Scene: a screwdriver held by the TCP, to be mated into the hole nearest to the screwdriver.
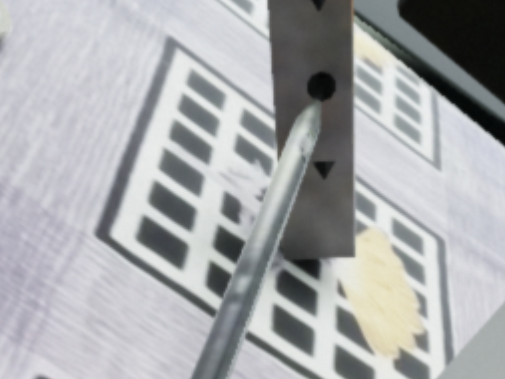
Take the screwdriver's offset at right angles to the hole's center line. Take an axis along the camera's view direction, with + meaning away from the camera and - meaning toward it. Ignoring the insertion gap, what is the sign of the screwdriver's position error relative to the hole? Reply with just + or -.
+
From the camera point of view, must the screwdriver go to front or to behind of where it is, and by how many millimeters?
To front, 2.7 mm
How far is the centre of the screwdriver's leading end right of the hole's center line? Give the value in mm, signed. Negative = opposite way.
-1.0
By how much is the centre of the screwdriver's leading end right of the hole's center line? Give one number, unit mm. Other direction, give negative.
-1.0
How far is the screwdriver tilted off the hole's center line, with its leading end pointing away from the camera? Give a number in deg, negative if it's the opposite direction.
2
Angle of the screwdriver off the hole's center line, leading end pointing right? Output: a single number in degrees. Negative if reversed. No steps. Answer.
7
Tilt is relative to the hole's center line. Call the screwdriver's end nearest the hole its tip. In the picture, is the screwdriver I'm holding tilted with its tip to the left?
No
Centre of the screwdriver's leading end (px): (315, 104)
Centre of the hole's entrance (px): (321, 86)
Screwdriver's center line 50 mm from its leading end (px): (281, 184)
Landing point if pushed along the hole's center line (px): (316, 97)
